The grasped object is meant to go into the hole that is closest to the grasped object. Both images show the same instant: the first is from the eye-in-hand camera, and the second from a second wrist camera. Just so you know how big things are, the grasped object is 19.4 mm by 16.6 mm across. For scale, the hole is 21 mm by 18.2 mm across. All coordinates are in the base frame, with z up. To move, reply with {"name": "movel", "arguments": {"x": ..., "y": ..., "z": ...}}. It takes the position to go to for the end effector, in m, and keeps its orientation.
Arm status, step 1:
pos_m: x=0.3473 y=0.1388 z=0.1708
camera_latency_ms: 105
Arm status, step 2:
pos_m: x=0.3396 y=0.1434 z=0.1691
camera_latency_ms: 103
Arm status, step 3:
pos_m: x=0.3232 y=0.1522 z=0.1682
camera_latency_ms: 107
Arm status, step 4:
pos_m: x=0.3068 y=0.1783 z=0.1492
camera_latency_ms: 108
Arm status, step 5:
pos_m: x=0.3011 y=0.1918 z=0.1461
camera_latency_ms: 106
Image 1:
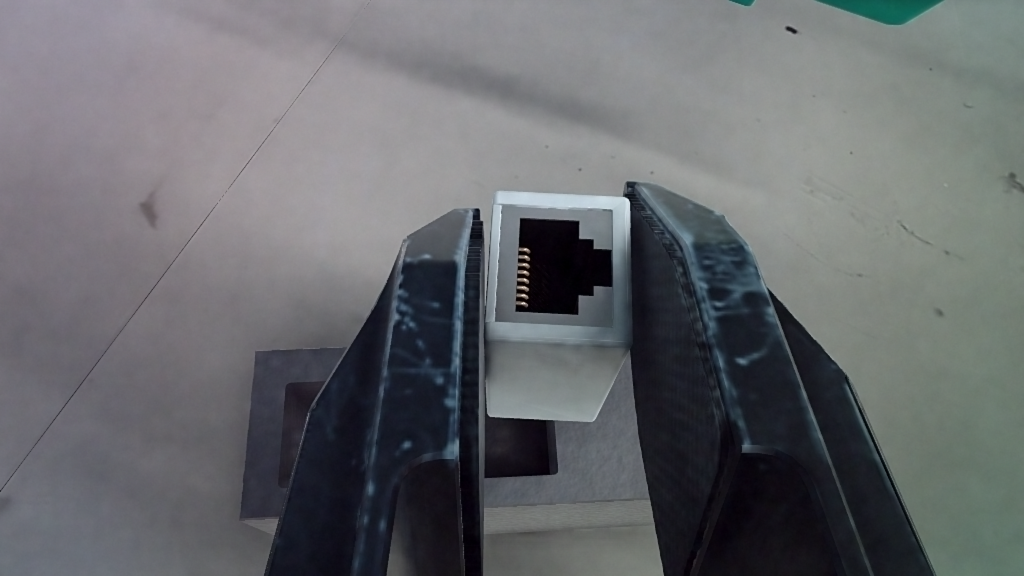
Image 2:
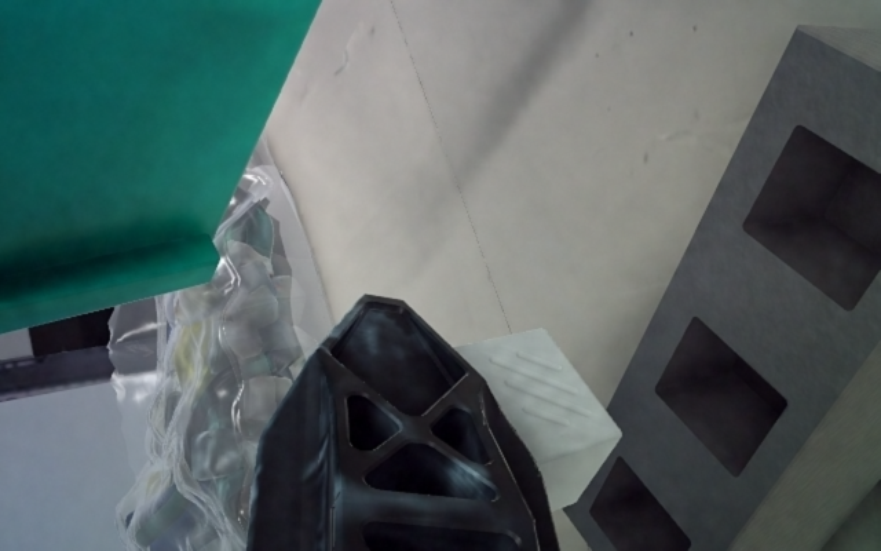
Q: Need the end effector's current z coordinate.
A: 0.1461
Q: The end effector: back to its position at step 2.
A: {"name": "movel", "arguments": {"x": 0.3396, "y": 0.1434, "z": 0.1691}}
